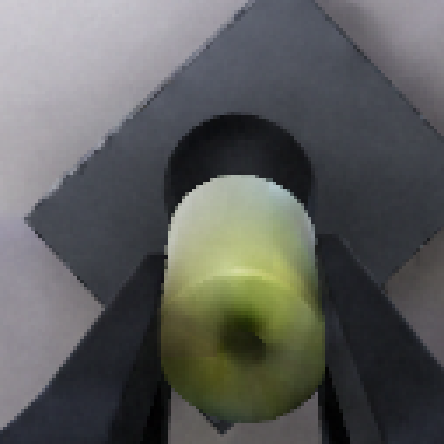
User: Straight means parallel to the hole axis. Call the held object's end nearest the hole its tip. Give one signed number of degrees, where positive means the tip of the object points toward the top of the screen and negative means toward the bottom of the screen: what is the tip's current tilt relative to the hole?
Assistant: 14
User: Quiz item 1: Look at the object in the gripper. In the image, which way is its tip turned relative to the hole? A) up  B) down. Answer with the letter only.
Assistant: A
